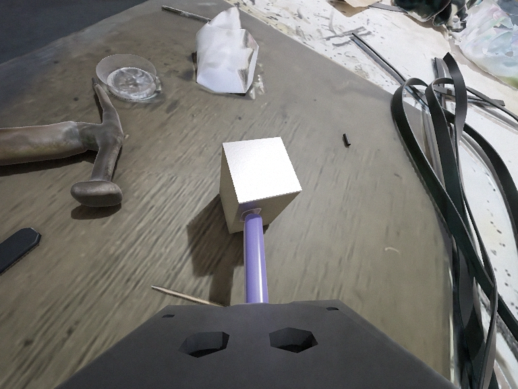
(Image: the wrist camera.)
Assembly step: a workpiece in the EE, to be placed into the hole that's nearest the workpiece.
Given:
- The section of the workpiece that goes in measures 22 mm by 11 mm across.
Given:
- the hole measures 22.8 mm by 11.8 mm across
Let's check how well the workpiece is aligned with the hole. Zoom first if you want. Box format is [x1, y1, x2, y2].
[180, 190, 320, 330]
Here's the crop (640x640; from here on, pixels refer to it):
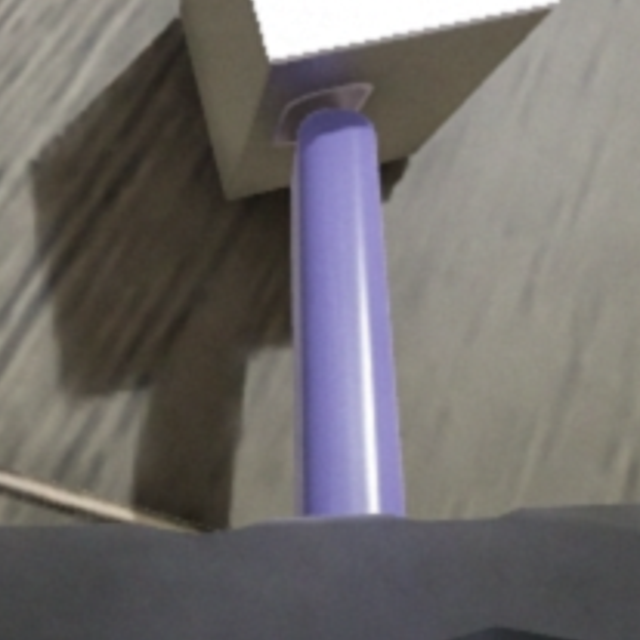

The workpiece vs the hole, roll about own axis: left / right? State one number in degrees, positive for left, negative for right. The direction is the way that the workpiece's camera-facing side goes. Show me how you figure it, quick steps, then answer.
Across its leading end, its midline runs from x=299, y=138 to x=361, y=139
Matched to the hole, that would run from x=299, y=137 to x=360, y=139
So it's rolled about 2° left
So: 2

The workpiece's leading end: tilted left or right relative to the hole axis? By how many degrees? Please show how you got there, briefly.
Leading end at x=330, y=138
30 mm back along its center line: x=339, y=340
If it were straight, that would be at x=390, y=342
The difference has a component of 46.9 px left
At about 7.55 px/mm, that's 46.9 / 7.55 = 6.2 mm
Its rear end leans asin(6.2 / 30) = 12° that way, so its leading end points right
So: 12° right

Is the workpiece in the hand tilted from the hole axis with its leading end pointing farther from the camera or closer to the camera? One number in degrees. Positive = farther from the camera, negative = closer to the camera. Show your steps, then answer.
If it were straight, the workpiece would be seen about 77° from end-on
It's seen about 59° from end-on
Its rear end leans 77 - 59 = 18° closer to the camera, so its leading end points farther from the camera
So: 18

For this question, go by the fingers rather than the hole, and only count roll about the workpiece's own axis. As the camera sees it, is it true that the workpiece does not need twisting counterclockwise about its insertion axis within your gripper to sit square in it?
No
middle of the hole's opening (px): x=319, y=116
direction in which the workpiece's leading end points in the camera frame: [-0.06, -0.79, 0.62]
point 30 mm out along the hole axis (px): x=377, y=316
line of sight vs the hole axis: 75°
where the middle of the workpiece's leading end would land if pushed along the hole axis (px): x=323, y=114
